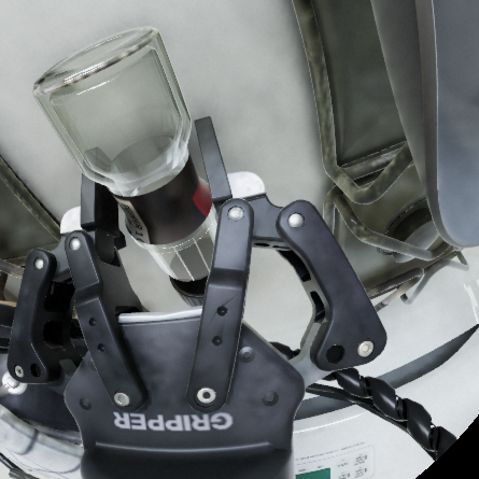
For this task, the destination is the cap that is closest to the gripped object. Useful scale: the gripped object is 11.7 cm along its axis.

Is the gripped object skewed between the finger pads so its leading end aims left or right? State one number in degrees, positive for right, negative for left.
2
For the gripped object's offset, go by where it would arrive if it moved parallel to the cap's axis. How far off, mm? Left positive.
2 mm
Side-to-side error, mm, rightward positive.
-2 mm
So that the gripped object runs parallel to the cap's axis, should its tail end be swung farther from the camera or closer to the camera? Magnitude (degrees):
farther, 3°
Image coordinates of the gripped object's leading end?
(191, 253)
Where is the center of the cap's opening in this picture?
(202, 265)
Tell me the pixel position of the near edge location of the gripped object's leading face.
(203, 278)
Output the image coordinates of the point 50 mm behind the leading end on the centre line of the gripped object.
(160, 194)
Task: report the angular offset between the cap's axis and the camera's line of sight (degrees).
35°
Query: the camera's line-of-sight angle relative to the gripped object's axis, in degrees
35°
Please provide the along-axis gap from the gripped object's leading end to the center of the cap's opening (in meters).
0.013 m
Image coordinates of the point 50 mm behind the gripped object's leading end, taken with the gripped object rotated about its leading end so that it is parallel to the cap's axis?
(160, 190)
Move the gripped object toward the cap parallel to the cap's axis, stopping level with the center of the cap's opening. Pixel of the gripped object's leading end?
(197, 264)
